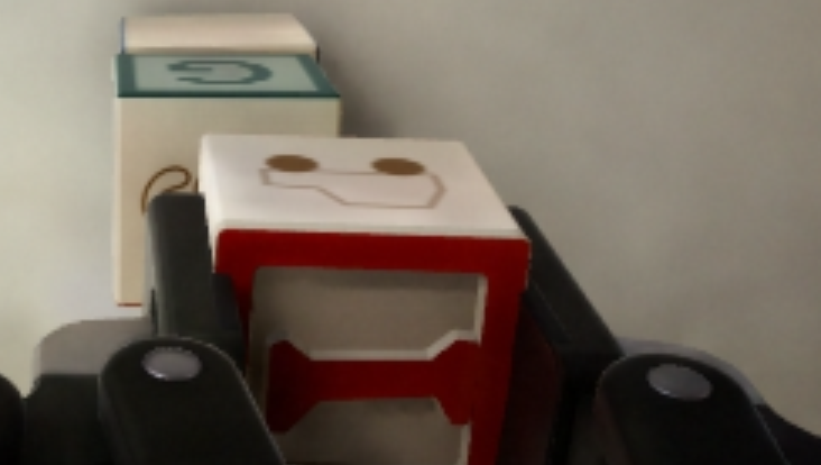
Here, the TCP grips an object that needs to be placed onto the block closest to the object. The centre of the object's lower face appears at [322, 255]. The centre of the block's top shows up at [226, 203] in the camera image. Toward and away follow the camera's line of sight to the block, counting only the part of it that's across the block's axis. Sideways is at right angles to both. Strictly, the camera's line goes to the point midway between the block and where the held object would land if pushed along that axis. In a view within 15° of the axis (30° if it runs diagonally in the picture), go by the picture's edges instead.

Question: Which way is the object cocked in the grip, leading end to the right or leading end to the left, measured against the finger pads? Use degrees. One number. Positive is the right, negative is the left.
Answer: +2
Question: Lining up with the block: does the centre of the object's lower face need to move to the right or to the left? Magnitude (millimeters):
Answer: Left, 9 mm
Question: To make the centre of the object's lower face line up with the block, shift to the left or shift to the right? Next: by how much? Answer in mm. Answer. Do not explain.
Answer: Left, 9 mm
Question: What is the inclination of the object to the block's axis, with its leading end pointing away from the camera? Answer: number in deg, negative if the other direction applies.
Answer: -4
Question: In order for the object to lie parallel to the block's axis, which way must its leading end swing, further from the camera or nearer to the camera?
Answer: Further
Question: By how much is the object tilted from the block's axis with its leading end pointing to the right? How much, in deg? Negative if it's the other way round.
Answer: +2
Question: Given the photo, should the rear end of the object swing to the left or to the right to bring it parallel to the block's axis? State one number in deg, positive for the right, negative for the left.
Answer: +2
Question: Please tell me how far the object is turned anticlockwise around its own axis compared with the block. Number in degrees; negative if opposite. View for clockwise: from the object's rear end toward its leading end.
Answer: -1
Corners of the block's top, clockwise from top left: [114, 93], [345, 94], [335, 311], [113, 309]
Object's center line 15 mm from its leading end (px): [340, 310]
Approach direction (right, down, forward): [0.05, -0.23, 0.97]
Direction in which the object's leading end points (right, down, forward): [0.06, -0.30, 0.95]
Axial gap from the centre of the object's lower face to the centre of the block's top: 25 mm
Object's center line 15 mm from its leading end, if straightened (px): [342, 300]
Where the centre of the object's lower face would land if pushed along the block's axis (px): [296, 195]
